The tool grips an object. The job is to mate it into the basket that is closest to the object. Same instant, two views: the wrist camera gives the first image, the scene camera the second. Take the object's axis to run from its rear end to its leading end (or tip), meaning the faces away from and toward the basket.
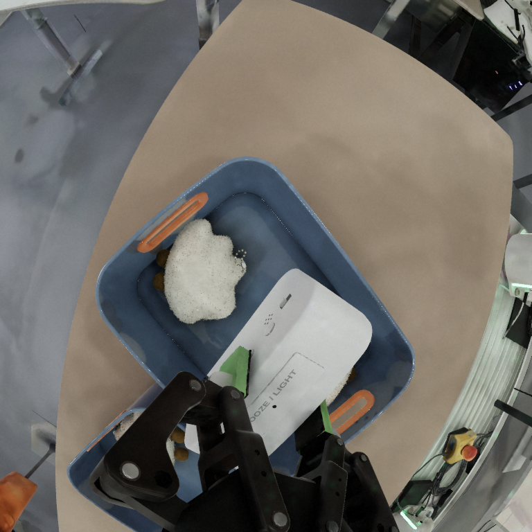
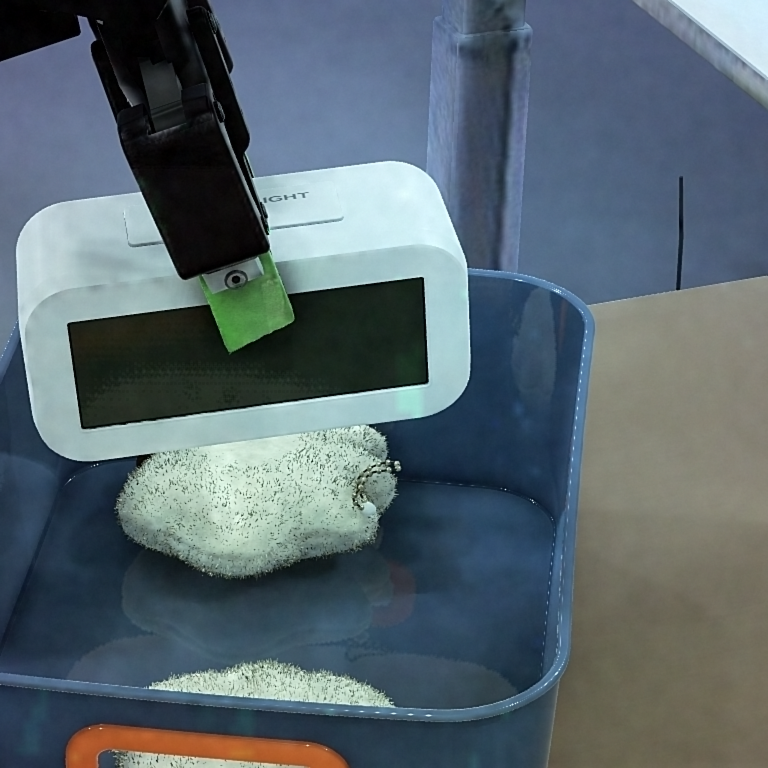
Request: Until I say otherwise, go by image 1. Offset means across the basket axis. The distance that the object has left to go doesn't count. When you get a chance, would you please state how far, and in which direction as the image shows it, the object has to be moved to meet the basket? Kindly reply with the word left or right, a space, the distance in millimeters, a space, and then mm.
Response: right 8.4 mm

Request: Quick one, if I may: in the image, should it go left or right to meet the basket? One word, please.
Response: right

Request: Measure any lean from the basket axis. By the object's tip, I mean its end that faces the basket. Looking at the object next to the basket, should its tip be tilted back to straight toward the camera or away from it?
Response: Its tip should be tilted back away from the camera.
